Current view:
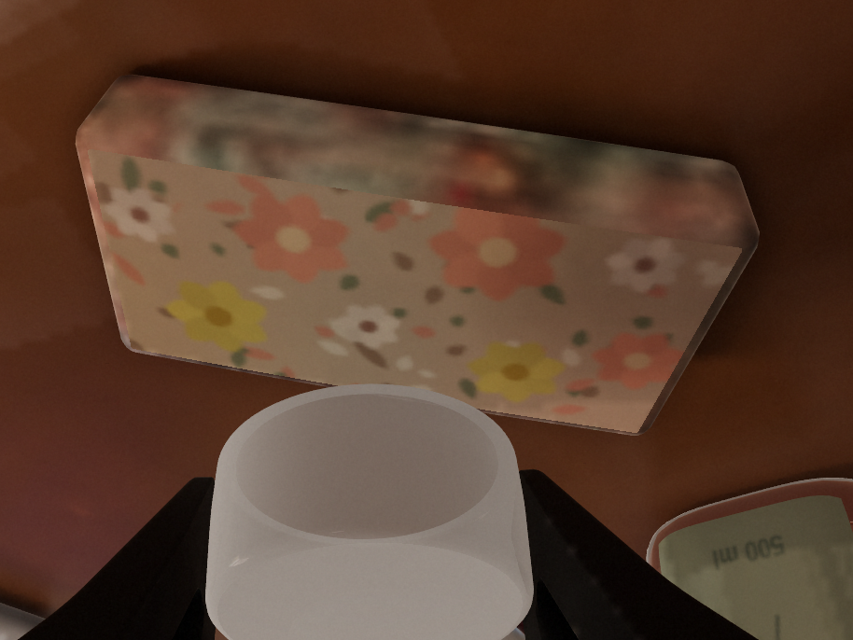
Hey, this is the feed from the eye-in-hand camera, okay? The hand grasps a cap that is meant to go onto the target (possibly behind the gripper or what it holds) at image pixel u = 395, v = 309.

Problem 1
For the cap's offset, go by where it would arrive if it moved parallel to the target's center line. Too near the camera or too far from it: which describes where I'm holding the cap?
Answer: Too far from it.

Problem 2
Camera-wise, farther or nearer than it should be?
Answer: Farther

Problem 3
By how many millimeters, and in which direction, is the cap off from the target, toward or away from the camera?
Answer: 2.5 mm away from the camera

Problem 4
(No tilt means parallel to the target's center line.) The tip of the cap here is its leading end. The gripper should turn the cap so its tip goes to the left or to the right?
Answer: So the tip goes to the right.

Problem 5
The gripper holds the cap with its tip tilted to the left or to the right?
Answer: The tip is tilted to the left.

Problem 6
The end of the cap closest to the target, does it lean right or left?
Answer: It leans left.
